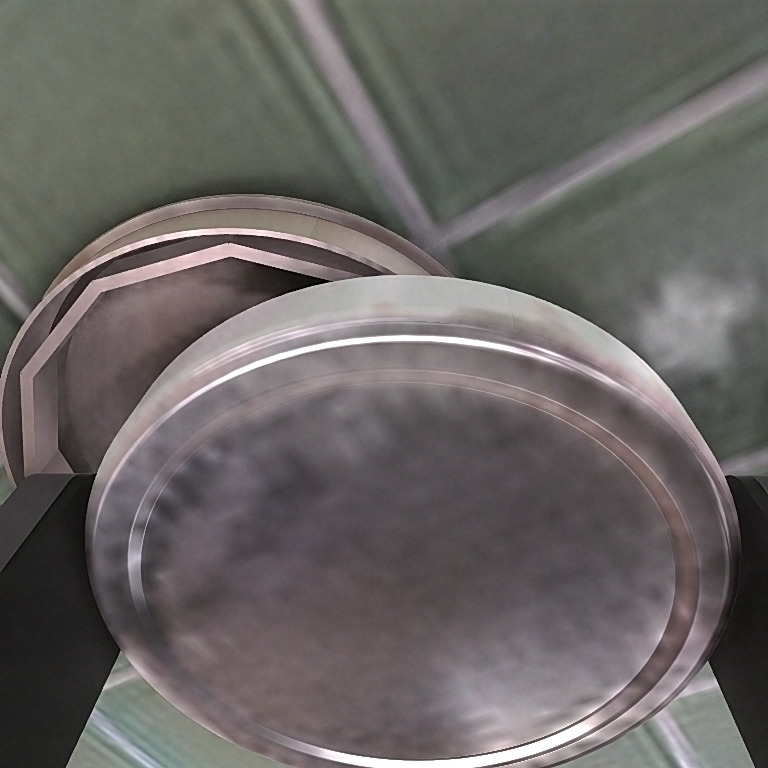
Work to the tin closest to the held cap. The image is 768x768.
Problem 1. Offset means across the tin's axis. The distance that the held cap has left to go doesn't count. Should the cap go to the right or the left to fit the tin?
It should go to the left.
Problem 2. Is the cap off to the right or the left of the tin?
It's off to the right.
